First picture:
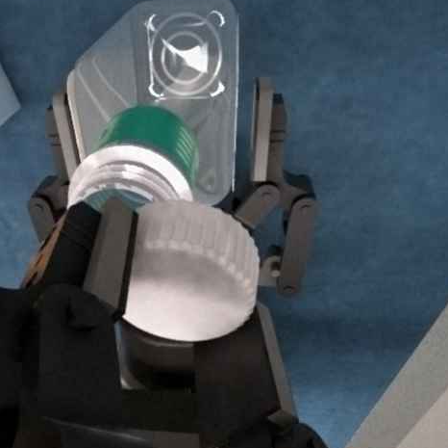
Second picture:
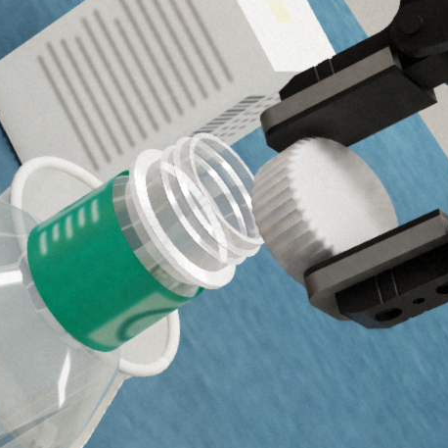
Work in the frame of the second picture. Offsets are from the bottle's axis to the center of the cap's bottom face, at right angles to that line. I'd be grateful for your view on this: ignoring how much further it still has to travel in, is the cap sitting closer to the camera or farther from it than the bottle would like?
farther
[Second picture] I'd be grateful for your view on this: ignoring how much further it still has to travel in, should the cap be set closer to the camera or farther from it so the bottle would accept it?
closer
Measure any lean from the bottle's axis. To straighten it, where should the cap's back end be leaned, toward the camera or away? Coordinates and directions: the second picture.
It should be leaned away from the camera.
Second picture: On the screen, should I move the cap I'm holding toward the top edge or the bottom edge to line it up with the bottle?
top
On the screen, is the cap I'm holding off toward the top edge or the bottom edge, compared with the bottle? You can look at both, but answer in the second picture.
bottom
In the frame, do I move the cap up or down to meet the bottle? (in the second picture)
up
